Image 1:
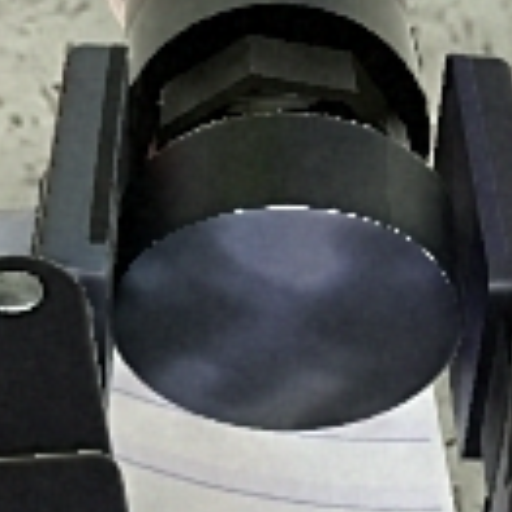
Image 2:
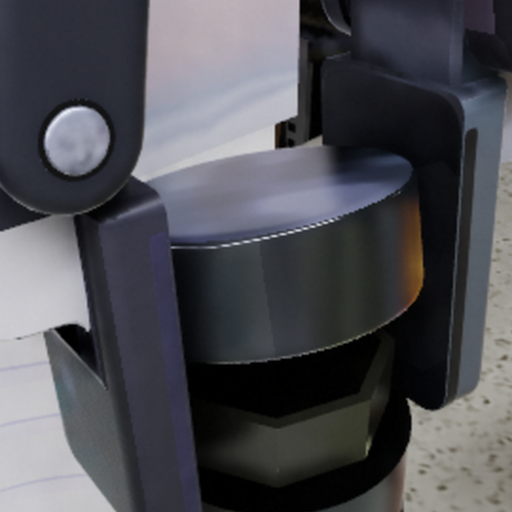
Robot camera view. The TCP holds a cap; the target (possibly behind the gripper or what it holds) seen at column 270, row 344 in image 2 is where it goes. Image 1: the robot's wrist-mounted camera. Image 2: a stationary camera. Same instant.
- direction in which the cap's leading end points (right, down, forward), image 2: [0.18, 0.90, 0.40]

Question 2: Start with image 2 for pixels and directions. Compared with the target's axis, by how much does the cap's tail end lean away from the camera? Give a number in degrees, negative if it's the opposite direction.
+13.3

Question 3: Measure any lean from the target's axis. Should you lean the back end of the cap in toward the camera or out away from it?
toward
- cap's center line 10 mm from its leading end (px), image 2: (253, 208)
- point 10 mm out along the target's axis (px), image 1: (280, 248)
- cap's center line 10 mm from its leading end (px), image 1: (285, 309)
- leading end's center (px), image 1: (285, 228)
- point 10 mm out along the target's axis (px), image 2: (270, 269)

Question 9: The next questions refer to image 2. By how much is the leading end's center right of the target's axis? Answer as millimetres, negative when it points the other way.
0
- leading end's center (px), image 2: (266, 298)
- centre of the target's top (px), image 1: (277, 193)
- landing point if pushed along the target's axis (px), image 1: (282, 193)
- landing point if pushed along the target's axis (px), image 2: (266, 346)

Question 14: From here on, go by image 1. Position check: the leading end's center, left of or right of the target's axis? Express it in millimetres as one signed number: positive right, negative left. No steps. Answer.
+1
